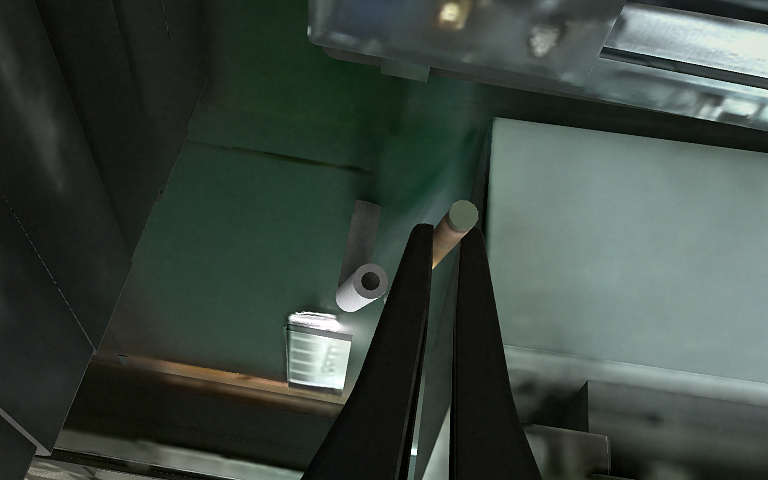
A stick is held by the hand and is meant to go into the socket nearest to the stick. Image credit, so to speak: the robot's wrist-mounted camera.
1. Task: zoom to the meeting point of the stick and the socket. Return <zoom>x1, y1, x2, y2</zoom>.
<zoom>330, 250, 450, 370</zoom>
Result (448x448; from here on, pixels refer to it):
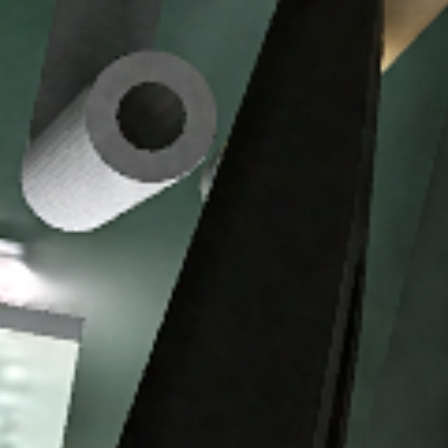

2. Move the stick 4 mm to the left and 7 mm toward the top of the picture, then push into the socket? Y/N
No. Swing the stick's tail end 3° to the right and 4° toward the bottom of the picture, pivoting on its leading end. Then make that move, and guide it straight in.
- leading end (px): (231, 185)
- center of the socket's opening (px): (151, 116)
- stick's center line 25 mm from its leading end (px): (283, 123)
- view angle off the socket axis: 11°
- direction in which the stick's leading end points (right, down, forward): [-0.12, 0.25, 0.96]
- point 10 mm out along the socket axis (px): (171, 100)
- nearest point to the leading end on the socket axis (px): (176, 96)
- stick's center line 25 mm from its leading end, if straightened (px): (302, 148)
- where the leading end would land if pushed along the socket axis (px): (202, 199)
